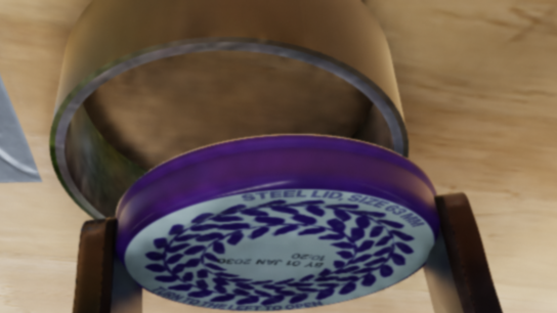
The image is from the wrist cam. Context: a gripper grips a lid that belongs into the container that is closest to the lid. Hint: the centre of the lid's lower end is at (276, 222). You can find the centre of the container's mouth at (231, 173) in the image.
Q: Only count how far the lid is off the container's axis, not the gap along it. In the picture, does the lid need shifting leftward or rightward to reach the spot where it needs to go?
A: It needs shifting leftward.
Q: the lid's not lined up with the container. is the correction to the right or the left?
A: to the left
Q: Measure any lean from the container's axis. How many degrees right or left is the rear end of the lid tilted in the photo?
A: 2° right.
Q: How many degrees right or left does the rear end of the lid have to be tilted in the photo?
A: 2° left.
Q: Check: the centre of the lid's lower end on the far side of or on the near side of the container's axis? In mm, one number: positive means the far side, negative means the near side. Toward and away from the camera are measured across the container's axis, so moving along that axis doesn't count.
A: -5.6
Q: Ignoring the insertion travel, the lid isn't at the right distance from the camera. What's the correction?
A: Move it farther from the camera.
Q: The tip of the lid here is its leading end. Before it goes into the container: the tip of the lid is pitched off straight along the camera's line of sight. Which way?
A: Toward the lens
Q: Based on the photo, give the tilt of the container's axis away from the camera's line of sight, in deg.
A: 54
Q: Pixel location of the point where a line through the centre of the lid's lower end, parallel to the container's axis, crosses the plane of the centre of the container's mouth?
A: (273, 158)
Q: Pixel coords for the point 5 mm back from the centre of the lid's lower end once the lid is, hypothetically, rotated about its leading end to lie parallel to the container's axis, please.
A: (277, 243)
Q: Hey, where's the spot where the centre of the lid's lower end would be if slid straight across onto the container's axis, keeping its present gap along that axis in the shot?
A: (231, 236)
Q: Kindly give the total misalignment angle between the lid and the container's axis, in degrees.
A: 6
